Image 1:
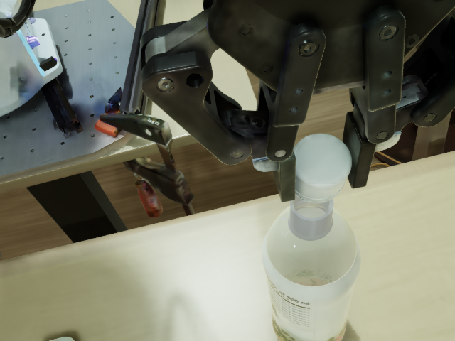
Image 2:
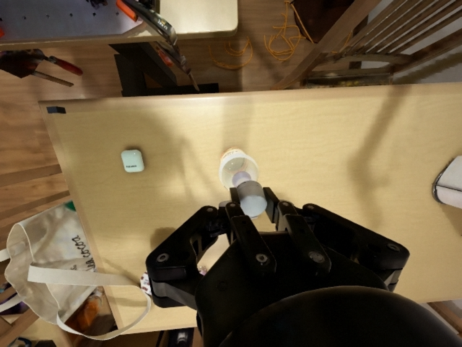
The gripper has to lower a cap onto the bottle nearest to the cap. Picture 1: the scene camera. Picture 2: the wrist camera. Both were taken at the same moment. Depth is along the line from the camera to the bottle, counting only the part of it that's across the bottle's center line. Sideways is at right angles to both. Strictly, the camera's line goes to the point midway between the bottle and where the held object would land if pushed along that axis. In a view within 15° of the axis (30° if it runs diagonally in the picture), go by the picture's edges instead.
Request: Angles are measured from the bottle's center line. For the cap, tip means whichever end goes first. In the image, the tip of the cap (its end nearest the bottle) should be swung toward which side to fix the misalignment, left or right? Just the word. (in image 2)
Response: left
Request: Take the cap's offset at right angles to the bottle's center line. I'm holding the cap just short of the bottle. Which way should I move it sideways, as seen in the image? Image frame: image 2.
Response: Left.
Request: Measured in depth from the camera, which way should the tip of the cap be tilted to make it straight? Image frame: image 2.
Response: Away from the camera
